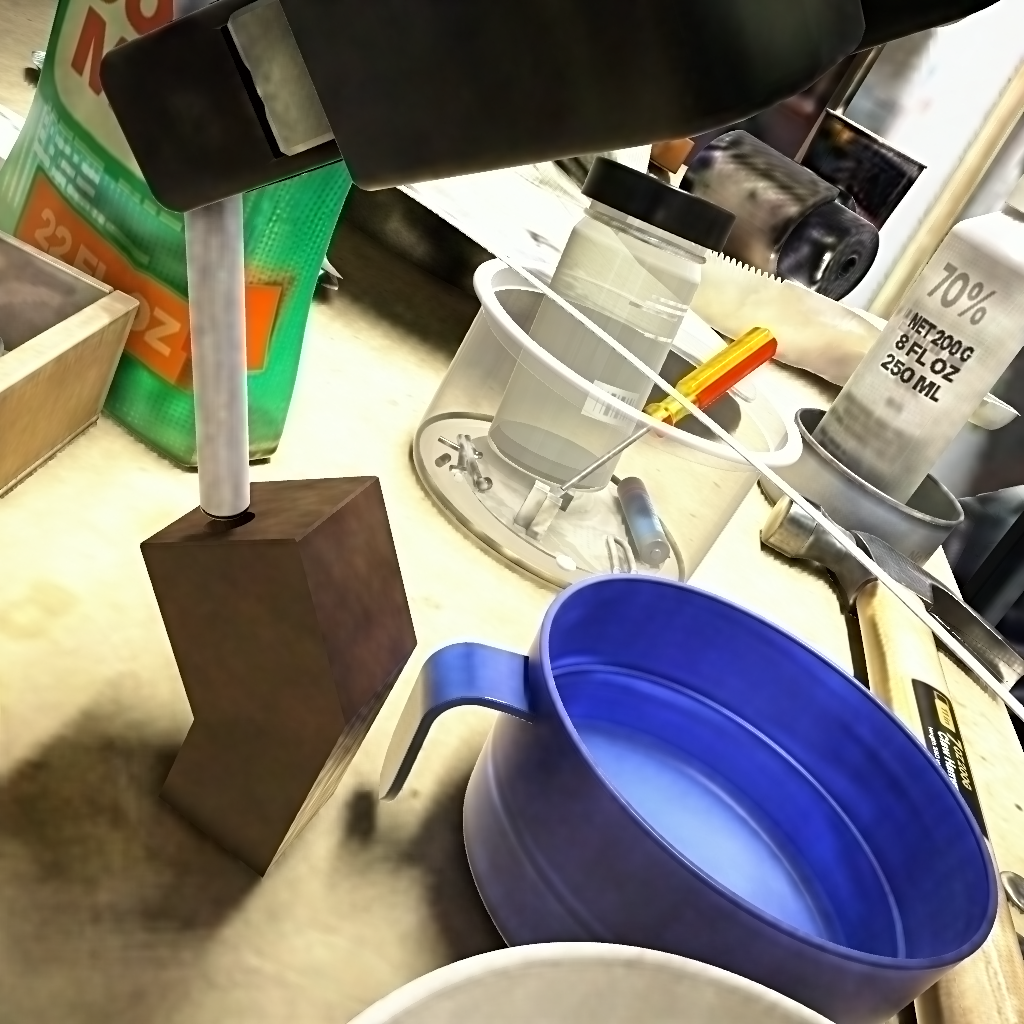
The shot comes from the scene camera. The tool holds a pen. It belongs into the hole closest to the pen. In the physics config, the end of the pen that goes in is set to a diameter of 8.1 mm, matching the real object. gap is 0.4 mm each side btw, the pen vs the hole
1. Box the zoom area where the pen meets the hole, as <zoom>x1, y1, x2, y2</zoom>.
<zoom>50, 290, 300, 540</zoom>
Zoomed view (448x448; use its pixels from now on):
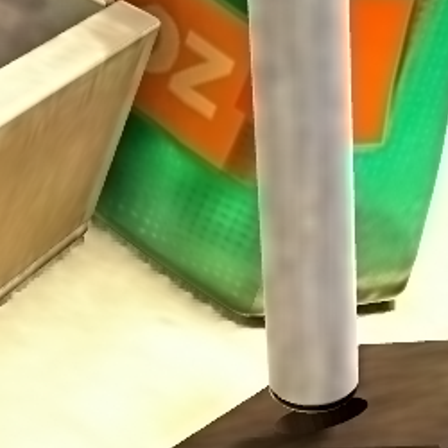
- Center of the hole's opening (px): (321, 415)
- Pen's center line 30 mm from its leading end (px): (302, 96)
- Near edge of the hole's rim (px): (325, 428)
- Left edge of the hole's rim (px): (274, 427)
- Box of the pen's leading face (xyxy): [268, 369, 358, 416]
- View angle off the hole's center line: 73°
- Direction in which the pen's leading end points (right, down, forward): [-0.10, 0.84, 0.53]
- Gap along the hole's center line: 3.8 mm
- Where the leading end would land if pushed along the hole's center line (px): (324, 429)
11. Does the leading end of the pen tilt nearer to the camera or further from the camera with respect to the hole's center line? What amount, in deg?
Further, 17°
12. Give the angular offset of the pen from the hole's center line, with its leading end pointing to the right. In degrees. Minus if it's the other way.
-11
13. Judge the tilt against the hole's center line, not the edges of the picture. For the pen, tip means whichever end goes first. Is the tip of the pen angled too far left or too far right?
Too far left
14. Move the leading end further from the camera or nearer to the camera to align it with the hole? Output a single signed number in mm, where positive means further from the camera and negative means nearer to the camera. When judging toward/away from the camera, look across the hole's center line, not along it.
4.6
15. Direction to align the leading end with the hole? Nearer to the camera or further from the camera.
Further
